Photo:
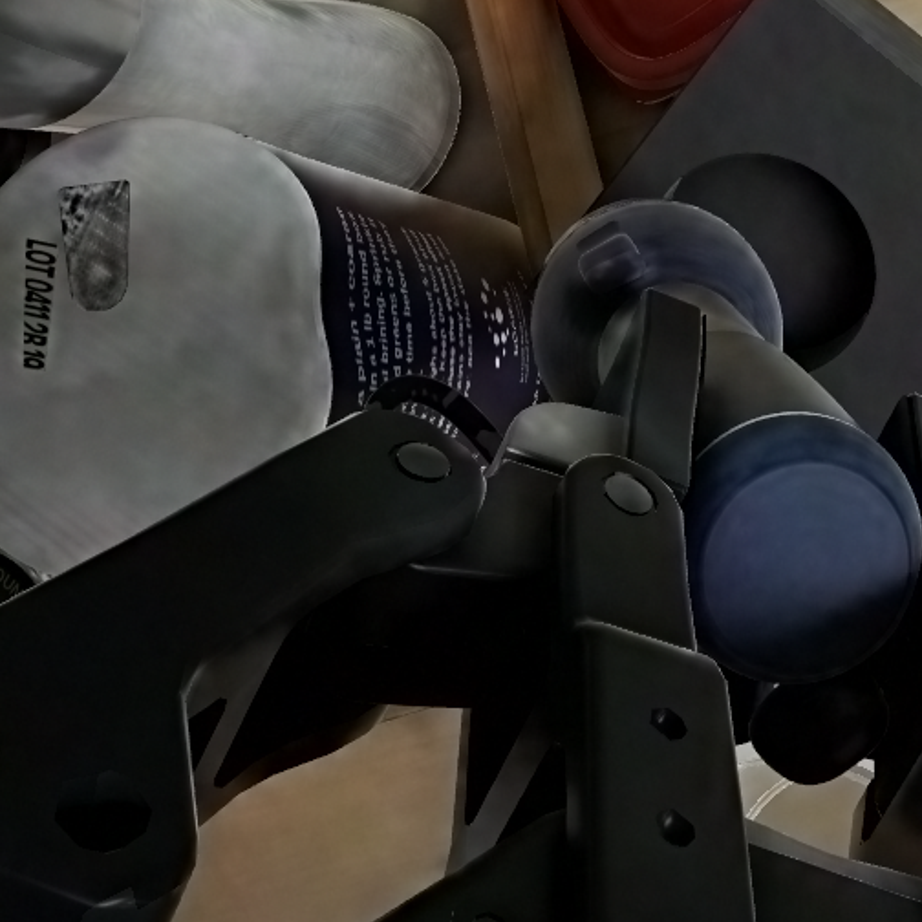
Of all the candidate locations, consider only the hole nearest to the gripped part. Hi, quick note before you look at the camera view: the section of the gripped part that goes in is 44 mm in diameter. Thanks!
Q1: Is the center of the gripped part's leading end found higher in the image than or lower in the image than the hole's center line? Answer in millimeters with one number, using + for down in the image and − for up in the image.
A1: -5.3
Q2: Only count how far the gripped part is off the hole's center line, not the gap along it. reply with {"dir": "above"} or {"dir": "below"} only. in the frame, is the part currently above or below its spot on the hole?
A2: {"dir": "above"}
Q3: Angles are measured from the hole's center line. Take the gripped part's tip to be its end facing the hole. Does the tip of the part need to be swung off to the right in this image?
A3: Yes.
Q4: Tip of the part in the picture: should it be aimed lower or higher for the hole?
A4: higher
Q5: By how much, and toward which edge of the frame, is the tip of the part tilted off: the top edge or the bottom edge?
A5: 12° toward the bottom edge
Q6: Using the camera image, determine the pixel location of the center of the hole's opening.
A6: (758, 268)
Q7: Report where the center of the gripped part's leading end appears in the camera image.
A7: (646, 311)
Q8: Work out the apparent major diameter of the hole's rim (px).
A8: 238
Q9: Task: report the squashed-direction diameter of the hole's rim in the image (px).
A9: 217
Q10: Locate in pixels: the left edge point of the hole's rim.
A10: (643, 259)
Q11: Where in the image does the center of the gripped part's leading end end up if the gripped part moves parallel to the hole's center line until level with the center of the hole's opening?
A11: (702, 240)
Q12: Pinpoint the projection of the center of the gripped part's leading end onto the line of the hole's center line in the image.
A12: (708, 342)
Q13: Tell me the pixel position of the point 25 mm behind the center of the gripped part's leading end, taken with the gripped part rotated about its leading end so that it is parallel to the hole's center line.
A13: (603, 364)
